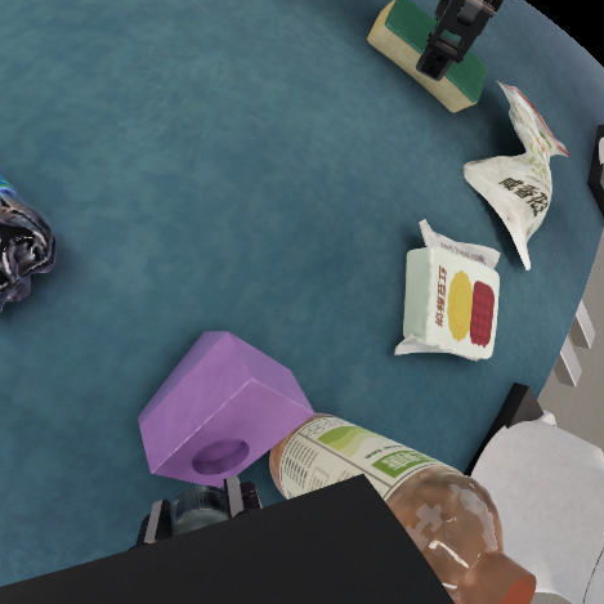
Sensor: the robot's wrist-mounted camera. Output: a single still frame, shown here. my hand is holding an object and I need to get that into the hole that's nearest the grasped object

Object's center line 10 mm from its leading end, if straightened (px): [207, 526]
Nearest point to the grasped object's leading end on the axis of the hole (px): [235, 498]
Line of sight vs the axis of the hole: 58°
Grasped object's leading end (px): [202, 508]
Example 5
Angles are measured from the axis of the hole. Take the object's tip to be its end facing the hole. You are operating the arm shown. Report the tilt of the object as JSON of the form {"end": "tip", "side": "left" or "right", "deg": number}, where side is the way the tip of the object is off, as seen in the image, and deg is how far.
{"end": "tip", "side": "right", "deg": 7}
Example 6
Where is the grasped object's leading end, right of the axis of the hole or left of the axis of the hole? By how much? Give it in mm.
Left, 17.4 mm
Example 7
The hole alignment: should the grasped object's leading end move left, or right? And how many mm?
Right, 17.4 mm
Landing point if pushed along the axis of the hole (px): [189, 466]
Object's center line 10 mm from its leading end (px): [203, 523]
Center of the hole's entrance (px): [220, 457]
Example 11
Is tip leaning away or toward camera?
away
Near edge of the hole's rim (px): [216, 441]
